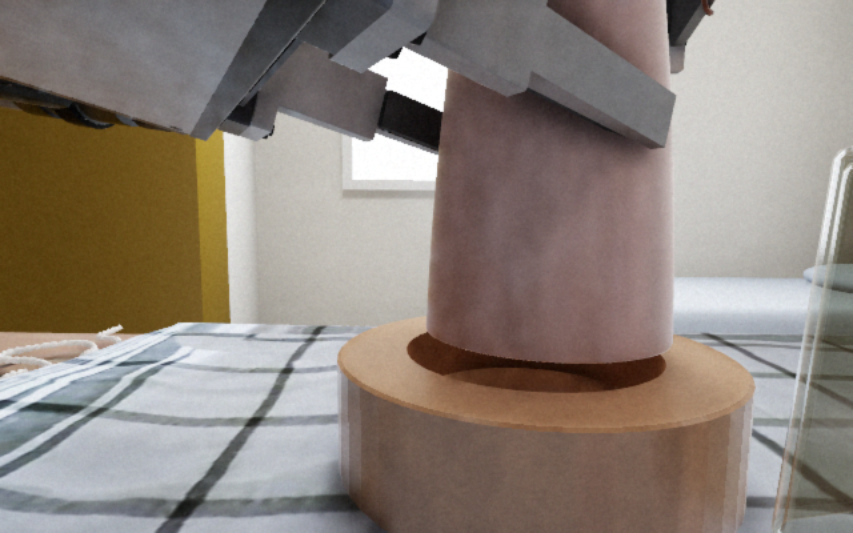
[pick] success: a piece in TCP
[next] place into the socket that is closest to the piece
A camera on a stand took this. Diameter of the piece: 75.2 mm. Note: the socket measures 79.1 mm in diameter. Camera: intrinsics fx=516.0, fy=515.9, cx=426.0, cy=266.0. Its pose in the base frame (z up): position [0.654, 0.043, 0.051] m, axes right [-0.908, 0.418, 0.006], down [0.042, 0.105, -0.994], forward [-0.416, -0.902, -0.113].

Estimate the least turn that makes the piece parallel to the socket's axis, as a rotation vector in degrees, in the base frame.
[-1, 1, 0]
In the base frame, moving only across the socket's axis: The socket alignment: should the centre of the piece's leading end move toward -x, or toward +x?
+x
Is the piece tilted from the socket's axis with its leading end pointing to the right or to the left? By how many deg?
0°
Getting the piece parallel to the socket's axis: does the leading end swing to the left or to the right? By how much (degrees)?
0°
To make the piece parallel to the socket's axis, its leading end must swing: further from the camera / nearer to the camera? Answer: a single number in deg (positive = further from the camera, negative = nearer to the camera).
1
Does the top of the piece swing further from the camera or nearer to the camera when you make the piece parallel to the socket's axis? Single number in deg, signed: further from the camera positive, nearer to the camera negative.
-1
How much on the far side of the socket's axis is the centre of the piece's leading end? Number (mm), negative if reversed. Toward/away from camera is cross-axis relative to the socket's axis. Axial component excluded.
1.6
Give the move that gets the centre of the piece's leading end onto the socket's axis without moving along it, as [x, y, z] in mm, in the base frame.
[4.0, -1.1, 0.0]
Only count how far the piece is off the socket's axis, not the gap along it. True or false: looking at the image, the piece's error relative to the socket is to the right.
True
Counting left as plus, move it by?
3.8 mm
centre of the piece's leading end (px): x=543, y=331
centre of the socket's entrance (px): x=530, y=348
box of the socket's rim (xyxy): [406, 321, 666, 392]
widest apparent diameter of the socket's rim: 260 px
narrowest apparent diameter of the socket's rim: 69 px
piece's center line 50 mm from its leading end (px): x=549, y=173
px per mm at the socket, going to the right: 3.2
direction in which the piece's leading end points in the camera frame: [-0.02, 1.00, 0.10]
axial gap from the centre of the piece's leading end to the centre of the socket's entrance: 5.6 mm
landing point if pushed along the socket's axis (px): x=542, y=348
